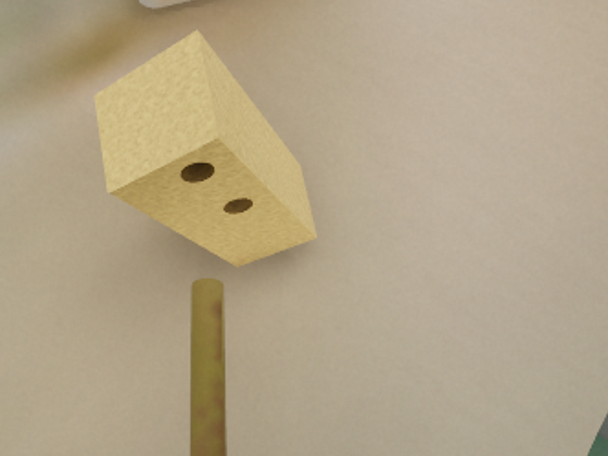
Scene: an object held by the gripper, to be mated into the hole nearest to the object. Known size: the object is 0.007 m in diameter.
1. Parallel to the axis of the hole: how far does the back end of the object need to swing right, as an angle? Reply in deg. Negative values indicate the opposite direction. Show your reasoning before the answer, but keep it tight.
Leading end at (207, 284)
30 mm back along its center line: (208, 426)
If it were straight, that would be at (232, 426)
The difference has a component of 23.9 px left
At about 5.11 px/mm, that's 23.9 / 5.11 = 4.7 mm
Its back end leans asin(4.7 / 30) = 9° that way, so its leading end points right
=> 9
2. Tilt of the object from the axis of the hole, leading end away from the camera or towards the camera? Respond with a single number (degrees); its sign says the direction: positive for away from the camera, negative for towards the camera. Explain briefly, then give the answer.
If it were straight, the object would be seen about 70° from end-on
It's seen about 65° from end-on
Its back end leans 70 - 65 = 5° towards the camera, so its leading end points away from the camera
=> 5
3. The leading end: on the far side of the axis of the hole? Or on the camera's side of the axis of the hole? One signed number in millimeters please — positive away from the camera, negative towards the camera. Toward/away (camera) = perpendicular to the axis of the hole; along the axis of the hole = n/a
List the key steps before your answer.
Leading end at (207, 284), hole at (197, 172)
Gap along the axis ≈ 29.7 mm
Pushed straight in, it lands at (185, 160)
Its miss has a component of 14.3 px towards the camera
Scale that way ≈ 2.5 px/mm
Offset = 14.3 / 2.5 = 5.7 mm
=> -5.7
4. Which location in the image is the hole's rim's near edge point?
(195, 162)
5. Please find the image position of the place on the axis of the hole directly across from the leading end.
(219, 291)
